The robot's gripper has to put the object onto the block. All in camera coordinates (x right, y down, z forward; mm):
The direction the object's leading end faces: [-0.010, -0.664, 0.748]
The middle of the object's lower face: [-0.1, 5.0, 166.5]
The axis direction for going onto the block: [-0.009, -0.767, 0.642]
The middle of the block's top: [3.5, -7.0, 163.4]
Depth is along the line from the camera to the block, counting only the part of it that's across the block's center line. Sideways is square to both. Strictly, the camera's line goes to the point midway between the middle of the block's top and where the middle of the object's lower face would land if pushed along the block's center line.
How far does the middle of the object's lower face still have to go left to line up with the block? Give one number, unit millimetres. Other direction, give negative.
-3.9
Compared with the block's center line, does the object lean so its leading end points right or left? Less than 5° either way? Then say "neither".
neither
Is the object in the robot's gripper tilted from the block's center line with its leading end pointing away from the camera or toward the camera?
Away
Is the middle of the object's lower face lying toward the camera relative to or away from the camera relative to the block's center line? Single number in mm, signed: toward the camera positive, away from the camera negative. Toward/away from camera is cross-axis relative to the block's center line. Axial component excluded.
-10.0
